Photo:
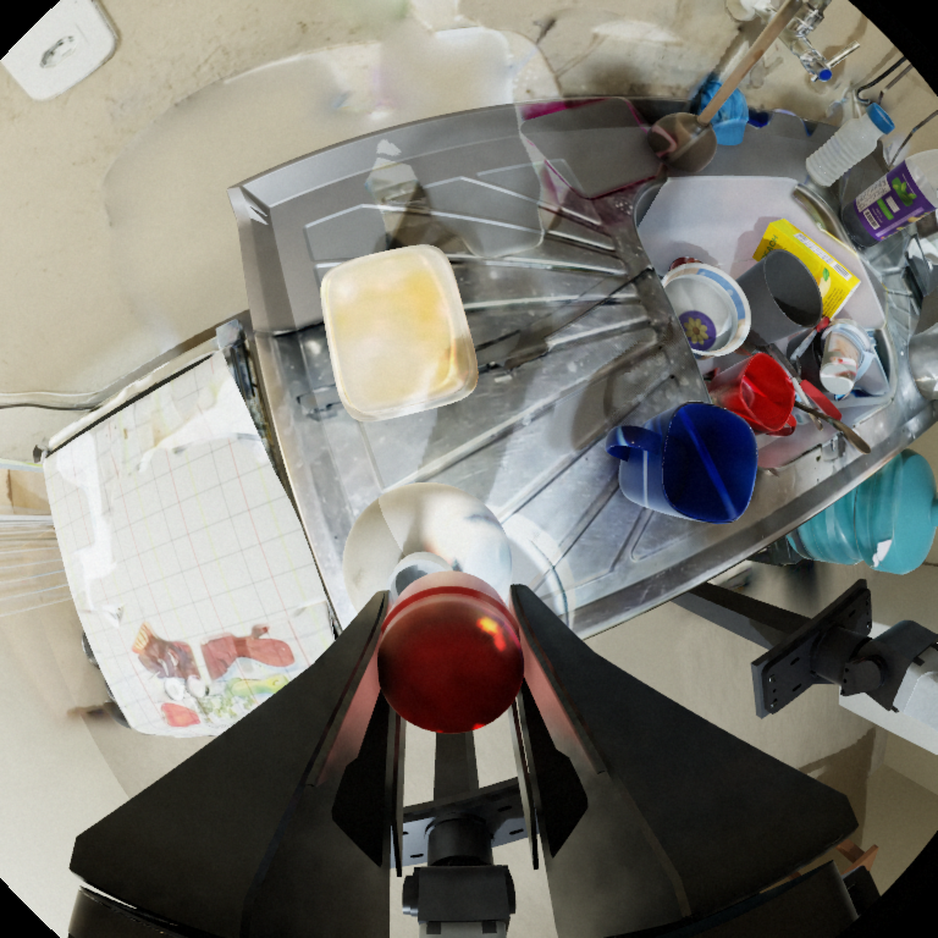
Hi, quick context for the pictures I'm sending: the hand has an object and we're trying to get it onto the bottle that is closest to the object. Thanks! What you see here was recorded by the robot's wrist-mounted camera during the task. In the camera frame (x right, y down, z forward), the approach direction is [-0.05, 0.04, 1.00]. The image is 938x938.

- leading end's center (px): x=450, y=628
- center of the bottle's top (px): x=420, y=594
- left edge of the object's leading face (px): x=390, y=627
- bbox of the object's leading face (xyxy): [390, 570, 509, 682]
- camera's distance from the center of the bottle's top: 13.6 cm
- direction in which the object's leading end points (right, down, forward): [-0.05, 0.10, 0.99]
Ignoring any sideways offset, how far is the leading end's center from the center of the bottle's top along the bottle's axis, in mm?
Can't tell exactly from nearly end-on: roughly 27 to 41 mm. A side view would settle it.
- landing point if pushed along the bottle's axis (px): x=449, y=593
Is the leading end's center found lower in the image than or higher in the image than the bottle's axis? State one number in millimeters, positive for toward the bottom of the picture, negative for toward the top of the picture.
-0.5
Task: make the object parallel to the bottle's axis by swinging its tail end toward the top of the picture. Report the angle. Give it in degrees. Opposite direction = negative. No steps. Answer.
-3.2
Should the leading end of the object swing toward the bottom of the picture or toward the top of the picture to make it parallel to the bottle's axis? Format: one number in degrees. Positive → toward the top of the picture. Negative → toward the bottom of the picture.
3.2
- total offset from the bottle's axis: 9.0 mm
